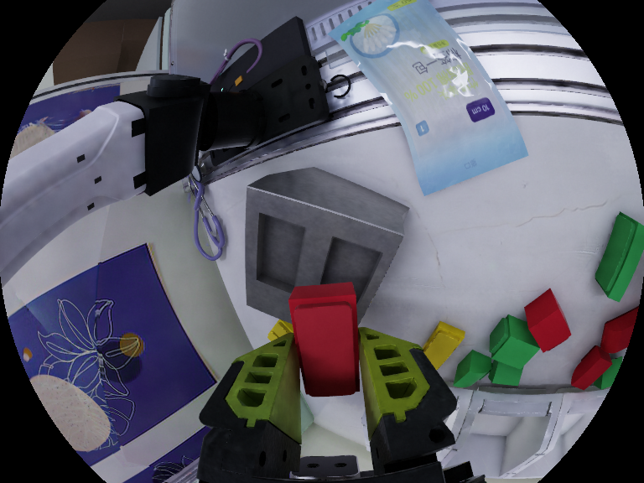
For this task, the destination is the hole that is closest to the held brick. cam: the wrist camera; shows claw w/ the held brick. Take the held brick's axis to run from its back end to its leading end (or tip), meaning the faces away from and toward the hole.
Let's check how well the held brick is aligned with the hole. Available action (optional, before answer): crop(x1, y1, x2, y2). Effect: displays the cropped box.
crop(200, 180, 450, 430)
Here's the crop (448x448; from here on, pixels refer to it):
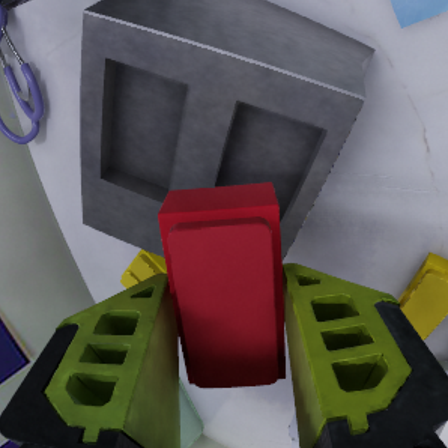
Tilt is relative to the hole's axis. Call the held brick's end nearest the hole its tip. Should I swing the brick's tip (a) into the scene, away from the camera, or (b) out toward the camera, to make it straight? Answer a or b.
b
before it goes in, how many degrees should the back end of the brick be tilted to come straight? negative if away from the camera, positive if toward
-25°
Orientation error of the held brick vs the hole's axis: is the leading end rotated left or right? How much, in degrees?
Left, 8 deg
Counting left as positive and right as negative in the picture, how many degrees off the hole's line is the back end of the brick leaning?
-8°
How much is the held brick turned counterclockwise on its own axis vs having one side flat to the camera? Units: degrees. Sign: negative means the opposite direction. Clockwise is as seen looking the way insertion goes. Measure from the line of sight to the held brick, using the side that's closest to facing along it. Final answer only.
6
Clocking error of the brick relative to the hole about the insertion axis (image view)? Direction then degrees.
CCW 21 deg
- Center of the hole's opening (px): (258, 180)
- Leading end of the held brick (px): (229, 276)
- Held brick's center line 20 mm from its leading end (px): (228, 311)
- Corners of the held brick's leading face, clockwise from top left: (168, 190), (272, 181), (280, 343), (194, 348)
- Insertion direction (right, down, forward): [0.27, -0.49, 0.83]
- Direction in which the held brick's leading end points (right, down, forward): [0.04, -0.13, 0.99]
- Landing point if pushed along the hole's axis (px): (259, 180)
